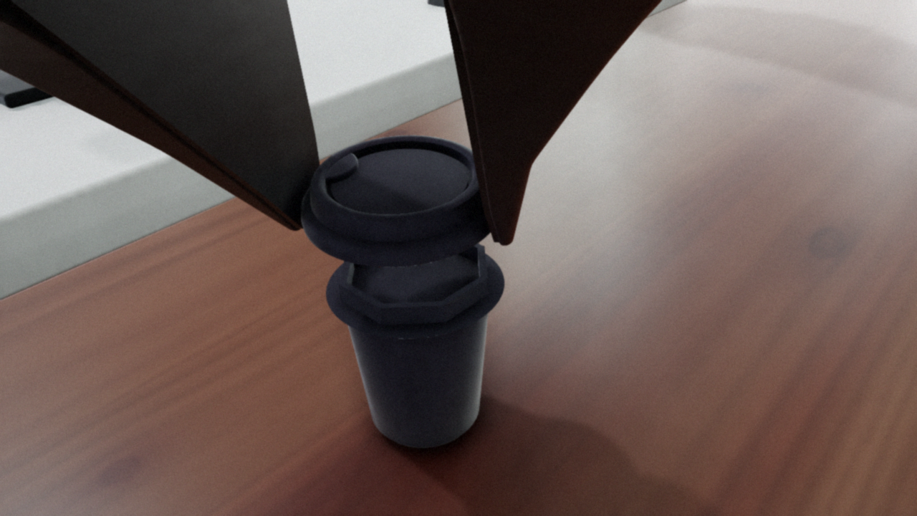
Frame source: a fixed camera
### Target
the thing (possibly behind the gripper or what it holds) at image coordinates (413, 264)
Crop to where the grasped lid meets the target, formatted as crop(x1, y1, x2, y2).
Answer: crop(240, 130, 540, 430)
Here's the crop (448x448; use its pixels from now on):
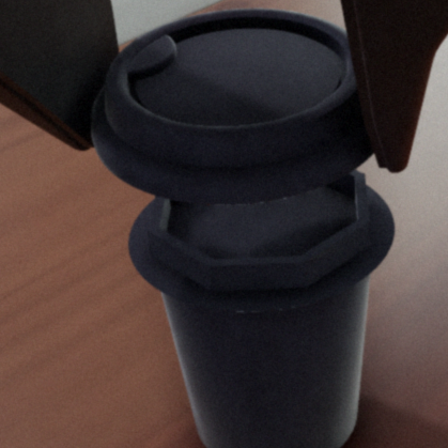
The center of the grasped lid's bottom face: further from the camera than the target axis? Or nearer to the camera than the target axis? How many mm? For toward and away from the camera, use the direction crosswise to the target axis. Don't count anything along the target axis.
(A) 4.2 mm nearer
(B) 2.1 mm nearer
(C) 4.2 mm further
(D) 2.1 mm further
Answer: A
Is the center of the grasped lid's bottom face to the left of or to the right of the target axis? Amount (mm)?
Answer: Left, 1.1 mm
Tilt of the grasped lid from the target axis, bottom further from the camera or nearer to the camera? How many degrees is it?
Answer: Further, 4°
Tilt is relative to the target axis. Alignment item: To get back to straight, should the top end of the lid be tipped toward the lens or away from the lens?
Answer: The top end should be tipped 4° away from the lens.
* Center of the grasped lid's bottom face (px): (242, 117)
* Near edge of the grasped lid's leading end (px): (249, 205)
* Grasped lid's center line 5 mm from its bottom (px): (239, 81)
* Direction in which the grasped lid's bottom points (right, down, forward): [0.04, 0.81, 0.58]
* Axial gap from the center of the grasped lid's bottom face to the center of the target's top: 14.8 mm
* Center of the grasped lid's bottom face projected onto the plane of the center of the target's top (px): (251, 219)
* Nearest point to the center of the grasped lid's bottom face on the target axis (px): (250, 101)
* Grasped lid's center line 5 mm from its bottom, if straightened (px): (239, 80)
